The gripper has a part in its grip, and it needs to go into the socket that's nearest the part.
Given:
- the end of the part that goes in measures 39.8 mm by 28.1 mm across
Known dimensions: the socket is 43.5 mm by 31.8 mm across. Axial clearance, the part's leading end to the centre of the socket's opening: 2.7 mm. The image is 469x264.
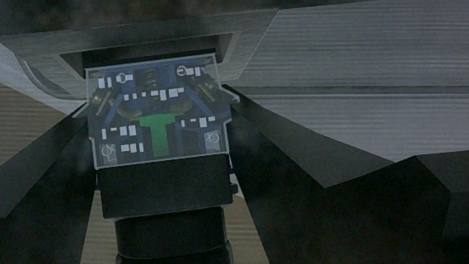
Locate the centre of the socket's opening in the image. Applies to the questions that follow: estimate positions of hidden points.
[149, 59]

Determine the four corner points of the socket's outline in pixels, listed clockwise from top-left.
[58, 54], [233, 32], [222, 63], [84, 79]

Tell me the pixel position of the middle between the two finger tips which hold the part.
[157, 118]

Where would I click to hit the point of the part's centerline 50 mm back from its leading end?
[173, 255]

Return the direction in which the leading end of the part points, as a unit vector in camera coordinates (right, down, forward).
[-0.12, -0.99, 0.09]

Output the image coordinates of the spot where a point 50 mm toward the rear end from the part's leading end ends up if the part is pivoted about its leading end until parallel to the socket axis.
[172, 260]

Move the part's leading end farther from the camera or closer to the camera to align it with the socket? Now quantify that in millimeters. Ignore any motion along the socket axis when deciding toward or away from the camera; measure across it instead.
Farther, 5.4 mm

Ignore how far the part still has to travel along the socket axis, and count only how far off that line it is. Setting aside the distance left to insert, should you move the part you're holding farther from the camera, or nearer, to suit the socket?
Farther

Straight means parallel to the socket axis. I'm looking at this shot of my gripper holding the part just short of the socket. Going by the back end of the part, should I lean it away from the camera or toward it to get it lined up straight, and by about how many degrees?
Toward the camera, 6°

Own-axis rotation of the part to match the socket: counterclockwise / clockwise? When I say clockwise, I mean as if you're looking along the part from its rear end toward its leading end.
Counterclockwise

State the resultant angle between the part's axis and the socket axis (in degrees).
6°
